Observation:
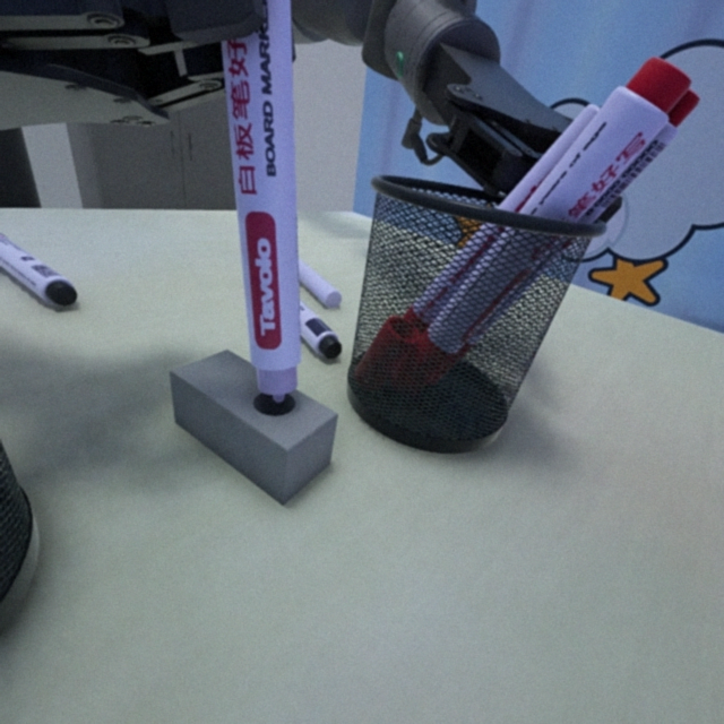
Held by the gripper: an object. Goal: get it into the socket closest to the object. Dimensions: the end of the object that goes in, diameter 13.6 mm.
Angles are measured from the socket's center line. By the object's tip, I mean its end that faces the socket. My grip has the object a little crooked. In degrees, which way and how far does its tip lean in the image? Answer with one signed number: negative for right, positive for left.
-6°
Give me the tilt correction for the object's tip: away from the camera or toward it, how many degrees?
Away from the camera, 7°
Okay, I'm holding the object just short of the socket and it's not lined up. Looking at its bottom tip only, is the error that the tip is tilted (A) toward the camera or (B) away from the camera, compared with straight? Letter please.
A
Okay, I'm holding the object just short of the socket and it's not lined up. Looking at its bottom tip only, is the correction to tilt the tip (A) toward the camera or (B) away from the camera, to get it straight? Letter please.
B
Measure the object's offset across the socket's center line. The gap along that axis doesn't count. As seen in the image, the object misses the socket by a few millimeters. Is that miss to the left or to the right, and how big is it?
To the right, 1.5 mm
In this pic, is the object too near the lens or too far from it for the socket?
Too near
